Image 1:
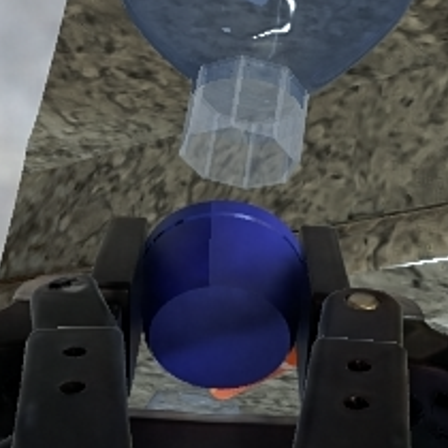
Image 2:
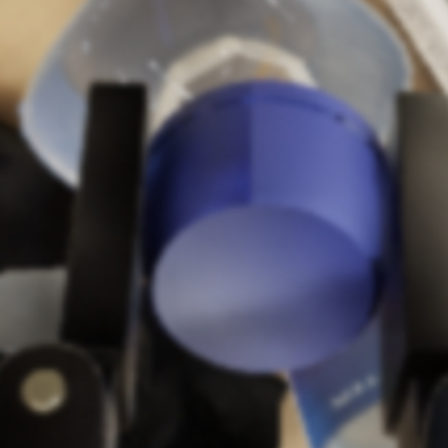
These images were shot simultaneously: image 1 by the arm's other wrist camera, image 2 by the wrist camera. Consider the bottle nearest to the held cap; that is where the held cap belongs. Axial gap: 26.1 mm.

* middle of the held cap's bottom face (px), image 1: (222, 263)
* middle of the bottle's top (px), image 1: (238, 157)
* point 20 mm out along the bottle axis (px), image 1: (224, 241)
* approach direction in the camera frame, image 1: [0.14, -0.87, 0.47]
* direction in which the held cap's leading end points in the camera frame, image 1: [0.02, -0.59, 0.81]
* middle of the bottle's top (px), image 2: (247, 132)
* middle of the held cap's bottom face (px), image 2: (265, 181)
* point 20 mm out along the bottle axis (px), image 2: (263, 152)
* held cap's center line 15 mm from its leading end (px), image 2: (264, 255)
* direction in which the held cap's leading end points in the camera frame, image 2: [0.01, -0.55, 0.83]
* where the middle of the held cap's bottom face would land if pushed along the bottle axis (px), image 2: (243, 150)
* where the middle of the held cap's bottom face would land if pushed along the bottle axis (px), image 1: (241, 150)

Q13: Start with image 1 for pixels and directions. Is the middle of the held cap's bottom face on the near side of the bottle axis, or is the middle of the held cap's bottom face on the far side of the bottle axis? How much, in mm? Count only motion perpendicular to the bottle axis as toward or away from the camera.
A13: 2.8 mm to the near side

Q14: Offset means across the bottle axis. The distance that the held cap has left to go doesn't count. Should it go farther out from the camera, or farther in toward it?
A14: Farther out from the camera, 2.8 mm.

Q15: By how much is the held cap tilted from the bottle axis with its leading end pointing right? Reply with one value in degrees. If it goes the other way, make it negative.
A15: -4

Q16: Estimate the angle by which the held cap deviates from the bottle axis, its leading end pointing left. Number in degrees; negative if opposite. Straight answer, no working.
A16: 4

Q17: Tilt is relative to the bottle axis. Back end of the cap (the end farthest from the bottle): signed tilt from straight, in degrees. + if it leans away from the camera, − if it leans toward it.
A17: -26°

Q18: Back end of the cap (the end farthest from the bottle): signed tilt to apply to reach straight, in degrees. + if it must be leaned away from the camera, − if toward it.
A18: 26°
